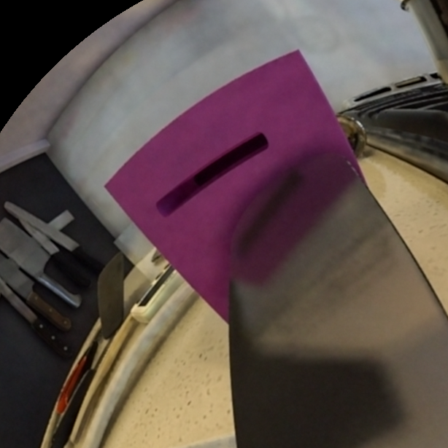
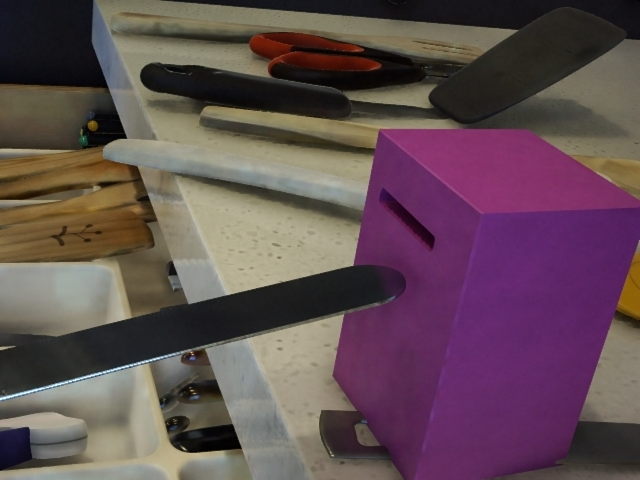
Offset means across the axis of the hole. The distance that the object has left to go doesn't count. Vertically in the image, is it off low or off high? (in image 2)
Low
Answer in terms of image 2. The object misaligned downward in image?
Yes
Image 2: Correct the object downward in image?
No
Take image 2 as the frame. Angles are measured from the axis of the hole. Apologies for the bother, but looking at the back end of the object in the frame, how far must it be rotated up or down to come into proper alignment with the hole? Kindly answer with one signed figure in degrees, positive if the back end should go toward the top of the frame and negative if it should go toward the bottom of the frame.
+9.7°
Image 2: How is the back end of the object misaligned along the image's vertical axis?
Tilted down
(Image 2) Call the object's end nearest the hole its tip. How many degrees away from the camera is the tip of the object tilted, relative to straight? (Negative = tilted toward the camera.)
-11.4°
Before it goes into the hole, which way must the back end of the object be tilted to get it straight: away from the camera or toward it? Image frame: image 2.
The back end must be tilted 11.4° toward the camera.
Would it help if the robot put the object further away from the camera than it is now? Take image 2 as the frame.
Yes
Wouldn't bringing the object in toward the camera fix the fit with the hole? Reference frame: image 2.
No
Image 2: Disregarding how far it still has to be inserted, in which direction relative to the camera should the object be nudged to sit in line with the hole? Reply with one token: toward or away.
away
